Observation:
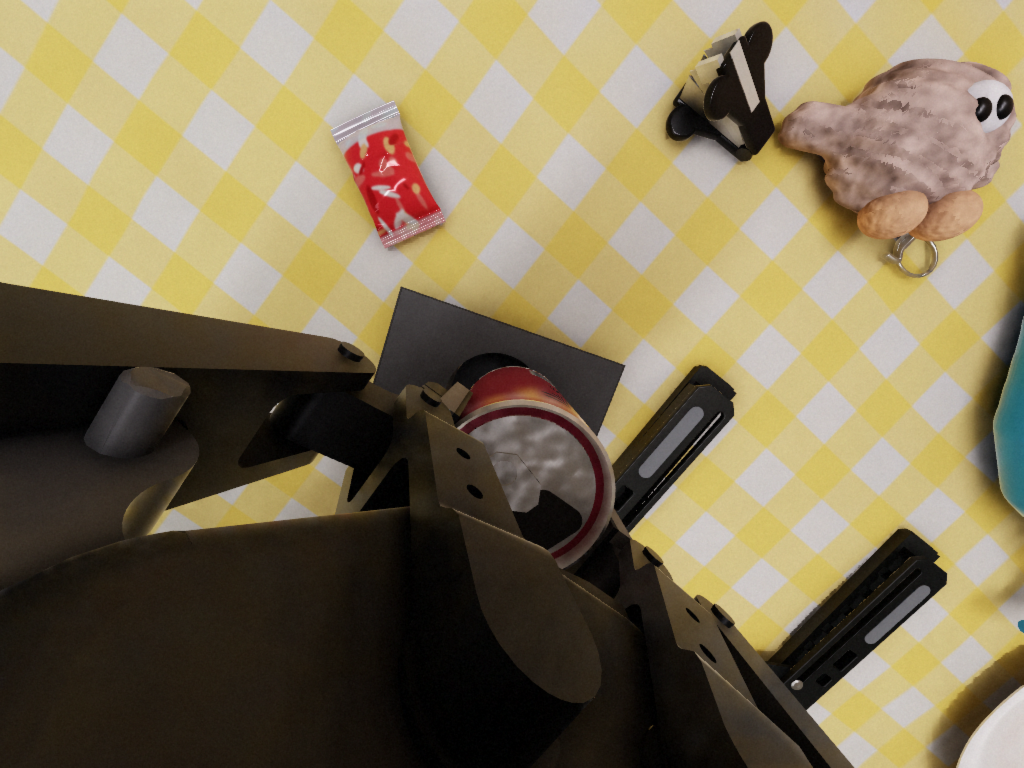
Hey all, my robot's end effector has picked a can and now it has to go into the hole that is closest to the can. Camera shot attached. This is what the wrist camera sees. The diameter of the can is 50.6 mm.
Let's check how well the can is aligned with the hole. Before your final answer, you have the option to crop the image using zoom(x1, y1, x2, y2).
zoom(380, 300, 610, 530)
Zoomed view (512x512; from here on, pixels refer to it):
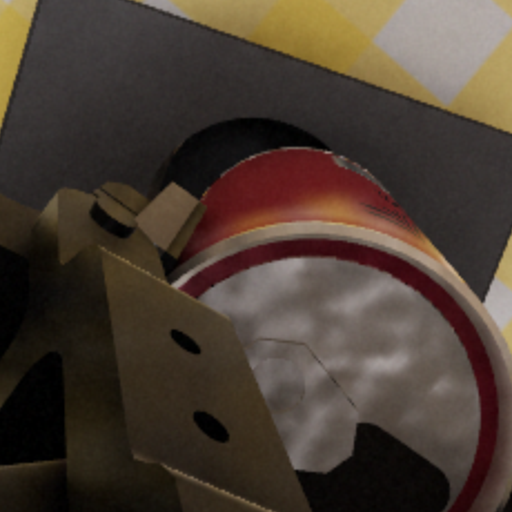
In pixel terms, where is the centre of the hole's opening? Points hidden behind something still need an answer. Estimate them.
(253, 227)
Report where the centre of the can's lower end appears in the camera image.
(296, 258)
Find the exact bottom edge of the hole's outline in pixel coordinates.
(254, 333)
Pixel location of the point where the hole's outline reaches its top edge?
(252, 117)
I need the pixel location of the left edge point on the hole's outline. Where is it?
(142, 228)
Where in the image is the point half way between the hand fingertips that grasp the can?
(293, 354)
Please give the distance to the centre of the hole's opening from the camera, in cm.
18.4 cm
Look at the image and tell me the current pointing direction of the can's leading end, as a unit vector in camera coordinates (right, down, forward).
[-0.02, -0.15, 0.99]
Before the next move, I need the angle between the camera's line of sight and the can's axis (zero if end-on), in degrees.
14.0°
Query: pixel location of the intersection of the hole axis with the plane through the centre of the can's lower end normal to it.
(251, 235)
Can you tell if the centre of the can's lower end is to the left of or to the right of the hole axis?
right
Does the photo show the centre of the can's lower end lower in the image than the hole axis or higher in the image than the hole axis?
lower
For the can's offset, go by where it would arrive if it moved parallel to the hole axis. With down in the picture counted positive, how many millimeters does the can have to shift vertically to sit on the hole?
-5.3 mm
